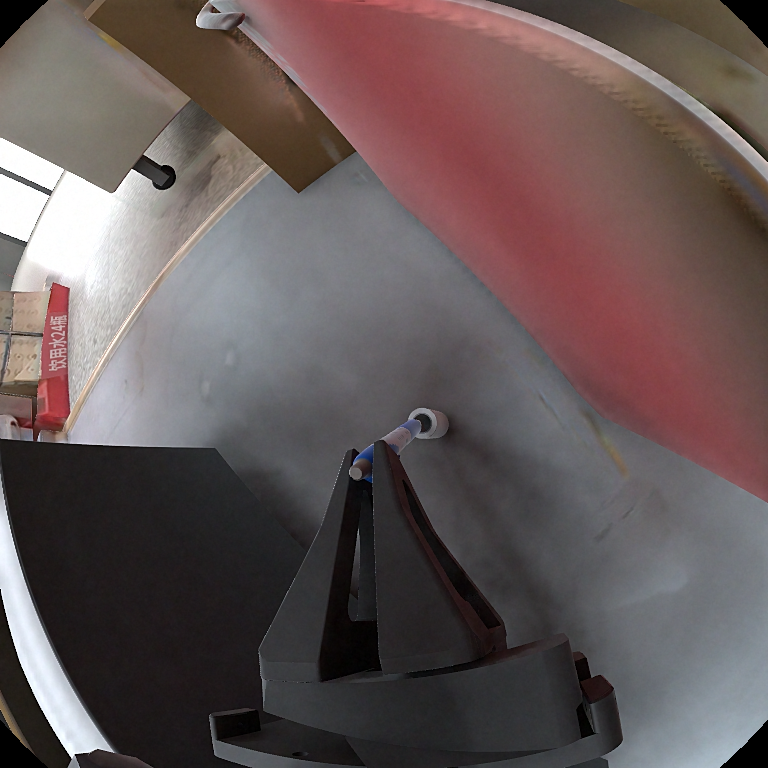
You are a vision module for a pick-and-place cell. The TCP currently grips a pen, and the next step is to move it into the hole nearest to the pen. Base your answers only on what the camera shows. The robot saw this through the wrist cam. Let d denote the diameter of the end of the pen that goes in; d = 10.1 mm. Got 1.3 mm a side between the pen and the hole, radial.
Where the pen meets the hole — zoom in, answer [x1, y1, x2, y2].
[350, 380, 450, 480]
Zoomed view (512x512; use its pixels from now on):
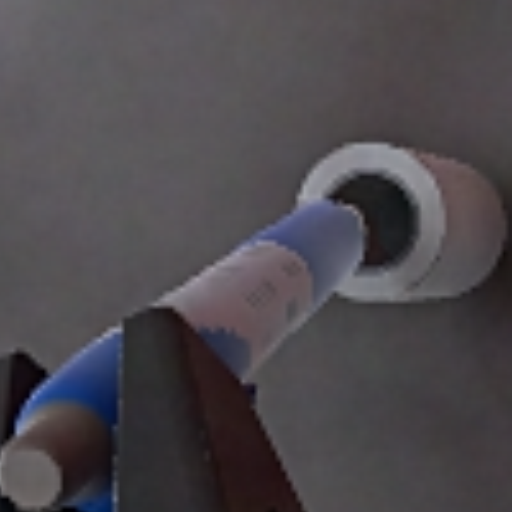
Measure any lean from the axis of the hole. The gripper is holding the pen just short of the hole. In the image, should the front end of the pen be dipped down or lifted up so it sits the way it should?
down
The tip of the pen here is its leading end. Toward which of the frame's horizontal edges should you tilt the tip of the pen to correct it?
Toward the bottom edge
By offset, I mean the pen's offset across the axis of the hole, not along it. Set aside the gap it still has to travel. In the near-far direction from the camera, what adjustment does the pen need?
Move it nearer the camera.
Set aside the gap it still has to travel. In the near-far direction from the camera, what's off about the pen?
It's too far from the camera.
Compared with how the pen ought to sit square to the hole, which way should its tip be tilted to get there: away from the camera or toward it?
Toward it
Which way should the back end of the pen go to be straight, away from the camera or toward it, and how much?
Away from the camera, 9.7 degrees.
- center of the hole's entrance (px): (368, 221)
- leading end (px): (347, 222)
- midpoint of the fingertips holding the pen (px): (109, 365)
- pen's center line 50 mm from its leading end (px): (284, 276)
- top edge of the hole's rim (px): (373, 173)
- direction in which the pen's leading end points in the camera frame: [0.23, -0.01, 0.97]
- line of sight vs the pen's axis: 10.2°
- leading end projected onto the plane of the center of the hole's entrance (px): (354, 223)
